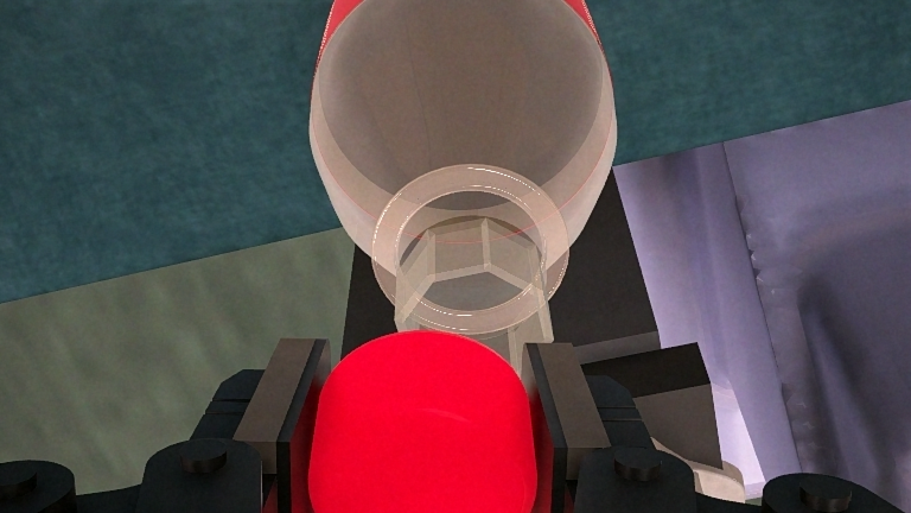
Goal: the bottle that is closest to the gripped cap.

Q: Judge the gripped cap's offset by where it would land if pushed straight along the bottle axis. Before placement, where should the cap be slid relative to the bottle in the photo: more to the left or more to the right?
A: It should be slid more to the right.
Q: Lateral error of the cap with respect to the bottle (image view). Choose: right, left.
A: Left
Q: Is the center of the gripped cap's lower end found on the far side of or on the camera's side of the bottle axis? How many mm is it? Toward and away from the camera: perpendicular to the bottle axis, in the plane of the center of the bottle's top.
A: far side, 2.8 mm
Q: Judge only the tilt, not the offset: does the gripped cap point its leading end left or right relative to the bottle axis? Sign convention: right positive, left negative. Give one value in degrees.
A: 0
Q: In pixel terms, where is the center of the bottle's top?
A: (474, 330)
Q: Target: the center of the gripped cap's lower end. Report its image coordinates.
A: (424, 409)
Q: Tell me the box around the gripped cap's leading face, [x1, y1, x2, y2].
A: [319, 325, 527, 484]
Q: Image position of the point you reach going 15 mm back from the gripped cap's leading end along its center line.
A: (422, 486)
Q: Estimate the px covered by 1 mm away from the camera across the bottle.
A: 5.4
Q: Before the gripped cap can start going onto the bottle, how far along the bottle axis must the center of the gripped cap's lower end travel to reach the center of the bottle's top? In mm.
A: 14.6 mm
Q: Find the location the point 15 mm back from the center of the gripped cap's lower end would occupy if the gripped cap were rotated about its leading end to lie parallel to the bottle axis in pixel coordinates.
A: (422, 485)
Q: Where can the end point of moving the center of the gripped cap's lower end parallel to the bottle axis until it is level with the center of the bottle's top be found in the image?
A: (425, 345)
